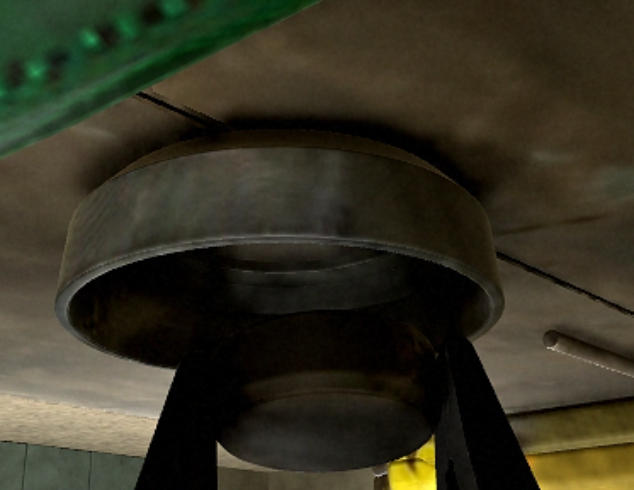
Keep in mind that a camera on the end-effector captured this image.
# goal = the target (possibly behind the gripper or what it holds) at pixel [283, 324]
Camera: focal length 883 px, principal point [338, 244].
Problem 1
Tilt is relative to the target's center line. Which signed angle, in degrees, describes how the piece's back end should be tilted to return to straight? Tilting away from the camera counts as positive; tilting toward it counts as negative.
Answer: +11°
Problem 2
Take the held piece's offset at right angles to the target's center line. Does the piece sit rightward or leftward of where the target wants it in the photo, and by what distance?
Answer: Rightward, 5.7 mm
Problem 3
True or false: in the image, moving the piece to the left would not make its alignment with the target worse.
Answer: True
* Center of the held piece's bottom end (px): [323, 362]
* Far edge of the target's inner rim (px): [287, 376]
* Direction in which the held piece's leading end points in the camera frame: [-0.04, -0.83, 0.55]
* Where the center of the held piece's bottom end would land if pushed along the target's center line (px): [322, 325]
